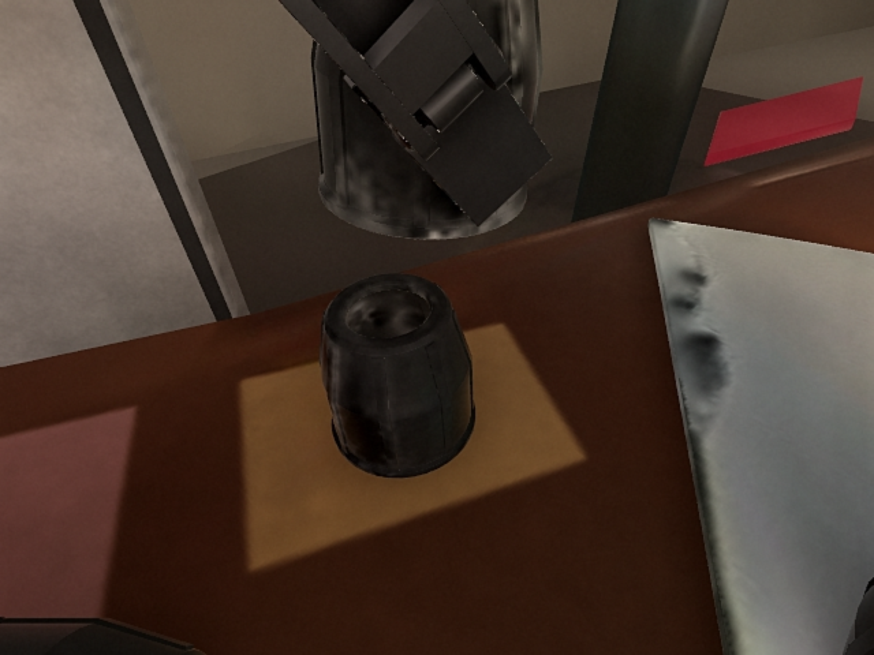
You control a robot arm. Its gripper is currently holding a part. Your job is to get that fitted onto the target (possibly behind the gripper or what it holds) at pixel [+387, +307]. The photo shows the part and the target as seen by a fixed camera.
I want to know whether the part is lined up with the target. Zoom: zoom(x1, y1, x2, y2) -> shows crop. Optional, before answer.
zoom(190, 50, 560, 420)
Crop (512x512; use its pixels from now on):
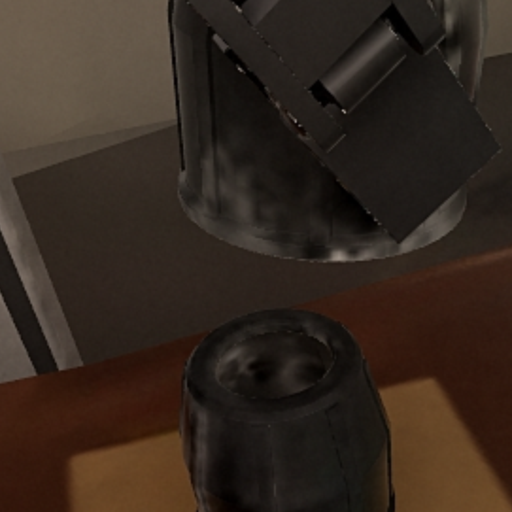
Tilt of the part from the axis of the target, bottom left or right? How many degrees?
left, 6 deg
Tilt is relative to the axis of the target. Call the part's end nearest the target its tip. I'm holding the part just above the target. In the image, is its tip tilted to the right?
No
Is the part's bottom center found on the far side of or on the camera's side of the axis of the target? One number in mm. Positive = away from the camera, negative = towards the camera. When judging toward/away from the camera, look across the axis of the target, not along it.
0.1
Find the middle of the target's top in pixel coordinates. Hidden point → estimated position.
(273, 355)
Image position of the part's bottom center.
(323, 191)
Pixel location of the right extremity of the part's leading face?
(461, 191)
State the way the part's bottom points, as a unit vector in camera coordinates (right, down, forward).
[-0.05, 0.77, 0.63]
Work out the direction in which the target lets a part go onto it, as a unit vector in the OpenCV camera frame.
[0.06, 0.75, 0.65]
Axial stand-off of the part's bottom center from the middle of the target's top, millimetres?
32.7 mm
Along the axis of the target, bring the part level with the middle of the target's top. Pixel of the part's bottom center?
(335, 347)
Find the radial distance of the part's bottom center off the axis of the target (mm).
12.3 mm
